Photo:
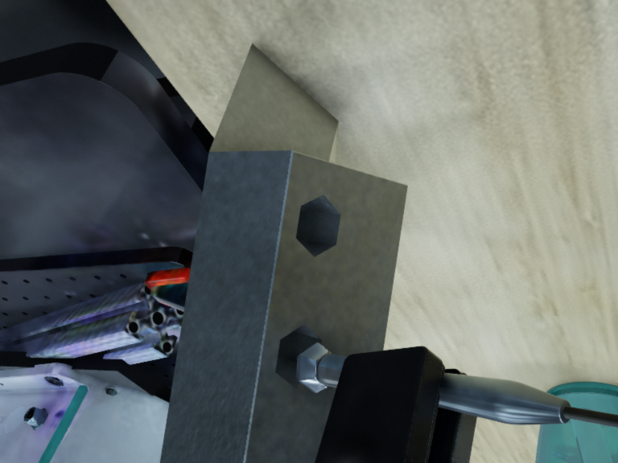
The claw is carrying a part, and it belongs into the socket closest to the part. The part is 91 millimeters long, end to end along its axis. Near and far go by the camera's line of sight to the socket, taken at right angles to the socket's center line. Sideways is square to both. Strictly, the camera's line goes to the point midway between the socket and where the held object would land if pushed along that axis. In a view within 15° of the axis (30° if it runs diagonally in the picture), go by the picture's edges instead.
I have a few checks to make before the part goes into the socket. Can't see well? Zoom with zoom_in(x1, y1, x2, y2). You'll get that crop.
zoom_in(220, 260, 380, 420)
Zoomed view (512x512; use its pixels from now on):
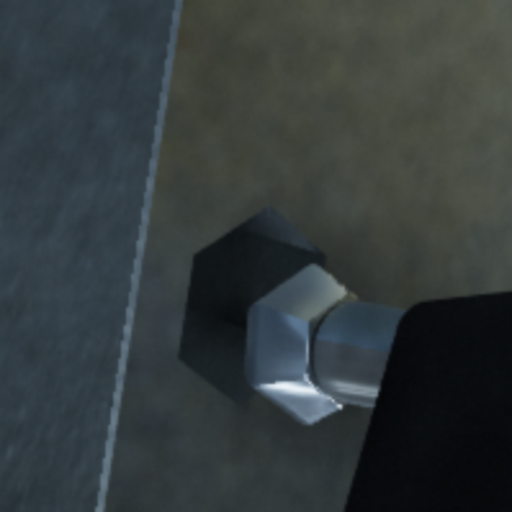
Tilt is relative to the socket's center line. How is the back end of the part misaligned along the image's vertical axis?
Tilted up
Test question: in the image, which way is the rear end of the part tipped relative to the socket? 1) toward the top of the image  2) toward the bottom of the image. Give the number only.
1
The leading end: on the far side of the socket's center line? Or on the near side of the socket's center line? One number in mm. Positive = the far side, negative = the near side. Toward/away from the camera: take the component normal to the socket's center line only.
-2
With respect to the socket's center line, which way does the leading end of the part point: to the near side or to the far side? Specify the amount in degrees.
Far side, 8°
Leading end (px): x=285, y=339
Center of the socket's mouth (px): x=254, y=305
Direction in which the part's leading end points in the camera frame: [-0.62, 0.06, 0.78]
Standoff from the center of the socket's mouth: 7 mm
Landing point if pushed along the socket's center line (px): x=228, y=319
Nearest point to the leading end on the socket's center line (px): x=311, y=325
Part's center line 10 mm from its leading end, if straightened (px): x=376, y=372
